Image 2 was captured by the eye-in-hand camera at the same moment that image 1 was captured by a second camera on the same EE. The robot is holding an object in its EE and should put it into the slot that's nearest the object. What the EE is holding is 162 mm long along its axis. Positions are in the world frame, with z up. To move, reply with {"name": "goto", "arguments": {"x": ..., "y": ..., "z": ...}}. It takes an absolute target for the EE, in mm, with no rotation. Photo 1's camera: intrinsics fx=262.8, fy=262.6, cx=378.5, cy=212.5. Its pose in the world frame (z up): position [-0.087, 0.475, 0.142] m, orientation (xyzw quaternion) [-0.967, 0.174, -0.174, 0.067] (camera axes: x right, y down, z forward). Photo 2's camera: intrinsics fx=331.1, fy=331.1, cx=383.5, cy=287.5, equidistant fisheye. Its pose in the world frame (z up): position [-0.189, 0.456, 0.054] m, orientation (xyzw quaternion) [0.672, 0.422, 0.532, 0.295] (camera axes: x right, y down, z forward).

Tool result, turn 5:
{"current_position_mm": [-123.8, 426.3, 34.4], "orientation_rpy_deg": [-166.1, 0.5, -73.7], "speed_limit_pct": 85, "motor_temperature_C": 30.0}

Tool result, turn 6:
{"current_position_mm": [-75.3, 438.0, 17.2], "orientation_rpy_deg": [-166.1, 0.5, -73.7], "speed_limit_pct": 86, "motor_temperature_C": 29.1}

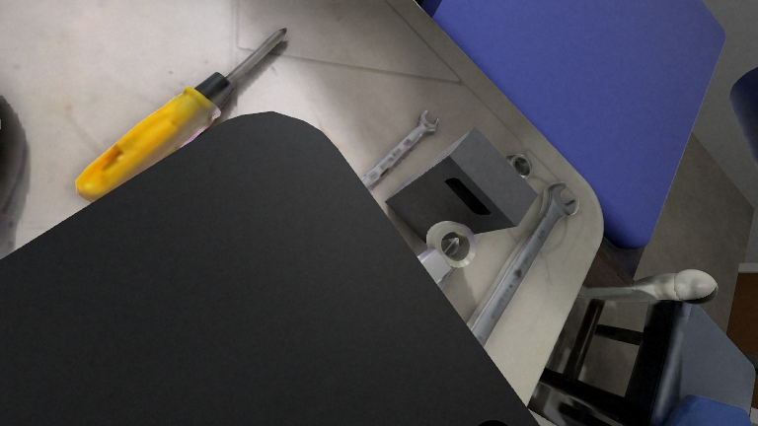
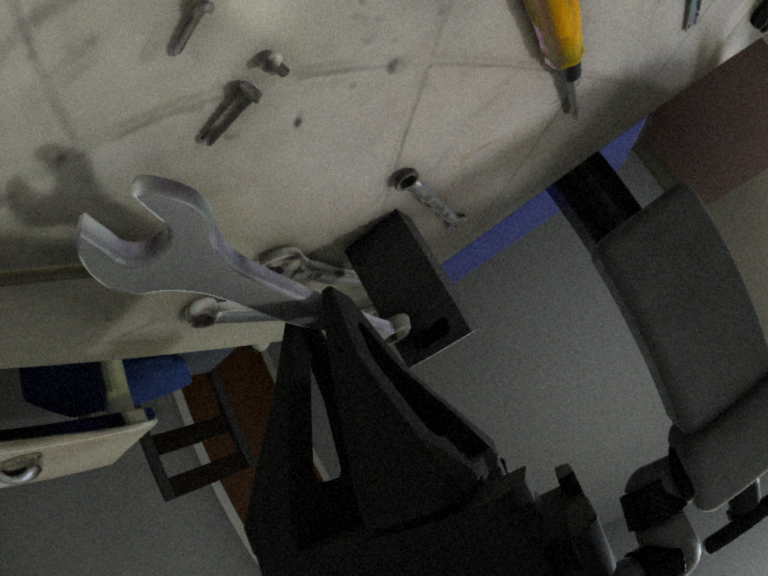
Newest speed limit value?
86%
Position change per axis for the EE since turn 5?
[48.5, 11.7, -17.2]
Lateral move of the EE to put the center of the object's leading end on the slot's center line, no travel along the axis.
{"name": "goto", "arguments": {"x": -81.5, "y": 451.0, "z": 25.8}}
